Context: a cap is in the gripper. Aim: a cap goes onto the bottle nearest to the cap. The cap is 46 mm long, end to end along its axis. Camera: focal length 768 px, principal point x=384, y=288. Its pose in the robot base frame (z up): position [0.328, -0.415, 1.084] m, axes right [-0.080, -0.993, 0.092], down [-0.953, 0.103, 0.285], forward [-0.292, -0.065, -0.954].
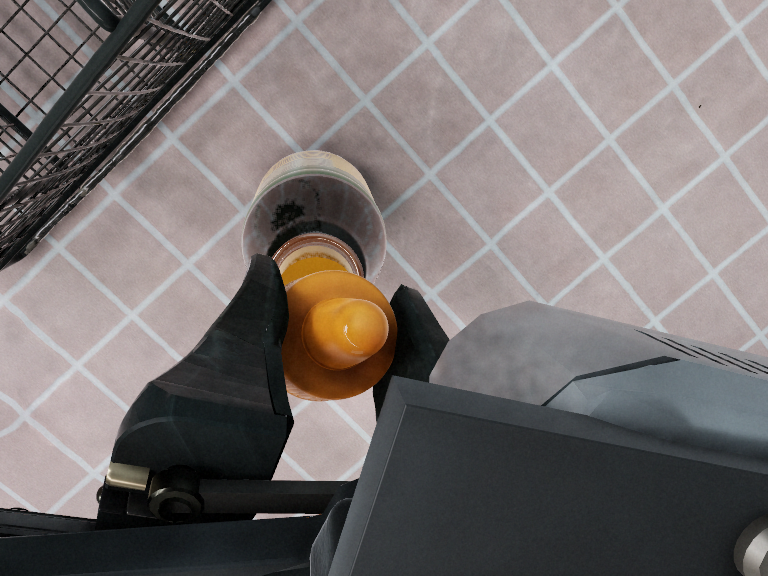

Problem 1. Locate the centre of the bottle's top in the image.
x=315, y=298
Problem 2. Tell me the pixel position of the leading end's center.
x=319, y=338
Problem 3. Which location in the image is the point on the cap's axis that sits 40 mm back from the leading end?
x=357, y=329
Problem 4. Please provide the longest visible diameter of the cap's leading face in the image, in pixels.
126 px
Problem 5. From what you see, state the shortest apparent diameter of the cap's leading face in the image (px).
123 px
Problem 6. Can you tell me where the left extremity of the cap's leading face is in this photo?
x=256, y=339
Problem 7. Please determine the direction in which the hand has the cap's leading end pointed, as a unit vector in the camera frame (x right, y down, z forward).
[-0.27, 0.11, 0.96]
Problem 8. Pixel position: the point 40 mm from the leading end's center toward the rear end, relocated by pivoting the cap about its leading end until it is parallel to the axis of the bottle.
x=322, y=406
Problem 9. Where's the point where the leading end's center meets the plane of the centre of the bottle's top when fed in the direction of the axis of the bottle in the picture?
x=318, y=292
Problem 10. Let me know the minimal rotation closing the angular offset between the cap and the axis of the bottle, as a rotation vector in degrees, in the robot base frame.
[-13, -21, 0]
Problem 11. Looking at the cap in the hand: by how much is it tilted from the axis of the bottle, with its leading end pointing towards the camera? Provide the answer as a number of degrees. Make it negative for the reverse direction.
-22
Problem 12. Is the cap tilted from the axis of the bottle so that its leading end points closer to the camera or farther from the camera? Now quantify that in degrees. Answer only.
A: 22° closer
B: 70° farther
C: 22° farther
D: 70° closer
C
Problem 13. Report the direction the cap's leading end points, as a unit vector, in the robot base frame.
[-0.36, 0.22, -0.91]
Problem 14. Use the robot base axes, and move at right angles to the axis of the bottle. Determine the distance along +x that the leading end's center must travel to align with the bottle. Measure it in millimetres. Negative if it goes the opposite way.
-1.7
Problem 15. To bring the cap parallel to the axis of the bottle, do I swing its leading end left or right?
right
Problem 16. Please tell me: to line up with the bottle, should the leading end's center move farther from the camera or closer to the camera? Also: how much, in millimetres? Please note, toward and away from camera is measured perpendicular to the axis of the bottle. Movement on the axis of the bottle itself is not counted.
farther, 1.7 mm
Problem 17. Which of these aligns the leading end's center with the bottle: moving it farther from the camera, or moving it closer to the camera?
farther
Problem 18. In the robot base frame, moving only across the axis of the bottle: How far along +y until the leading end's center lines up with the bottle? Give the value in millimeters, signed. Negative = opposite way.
0.8
